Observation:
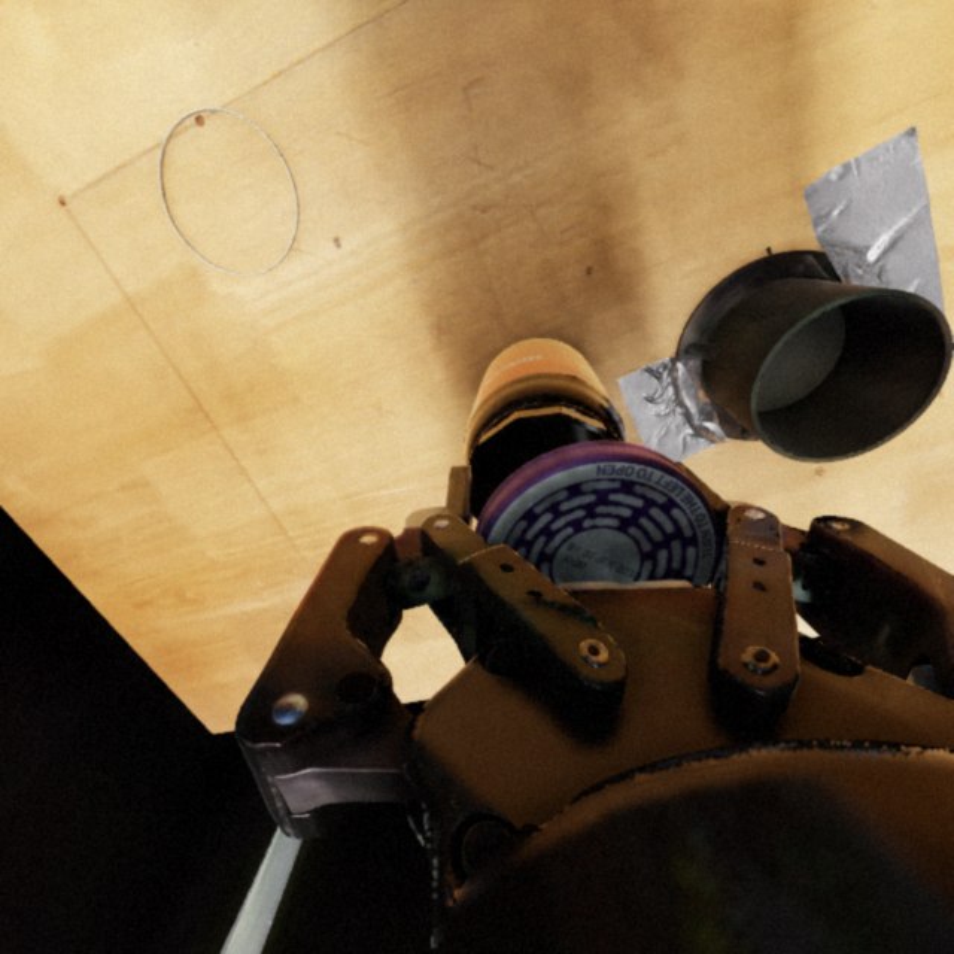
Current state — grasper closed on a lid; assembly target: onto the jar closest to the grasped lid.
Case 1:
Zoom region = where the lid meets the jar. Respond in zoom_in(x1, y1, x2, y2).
zoom_in(400, 350, 840, 790)
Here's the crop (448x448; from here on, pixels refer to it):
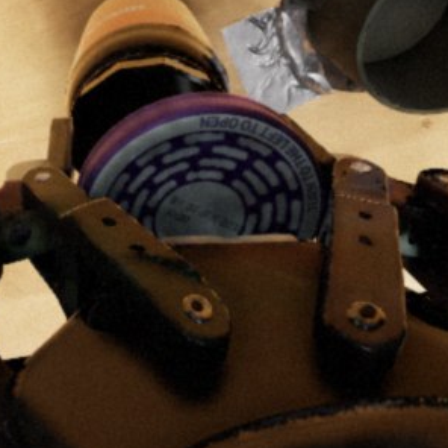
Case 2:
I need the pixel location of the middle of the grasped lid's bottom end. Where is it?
(192, 203)
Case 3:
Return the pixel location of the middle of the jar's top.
(149, 142)
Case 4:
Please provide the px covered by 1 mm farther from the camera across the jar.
2.4
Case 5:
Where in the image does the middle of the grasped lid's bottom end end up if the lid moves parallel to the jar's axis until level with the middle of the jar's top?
(178, 139)
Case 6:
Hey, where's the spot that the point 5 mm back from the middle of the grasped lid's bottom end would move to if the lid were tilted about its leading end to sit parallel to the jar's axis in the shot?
(195, 214)
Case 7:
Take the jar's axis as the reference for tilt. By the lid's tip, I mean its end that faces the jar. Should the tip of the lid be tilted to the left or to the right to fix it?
The tip should be tilted to the right.
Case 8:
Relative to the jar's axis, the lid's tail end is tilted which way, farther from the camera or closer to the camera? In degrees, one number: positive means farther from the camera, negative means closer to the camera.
-1
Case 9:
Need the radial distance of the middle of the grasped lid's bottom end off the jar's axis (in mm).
10.3
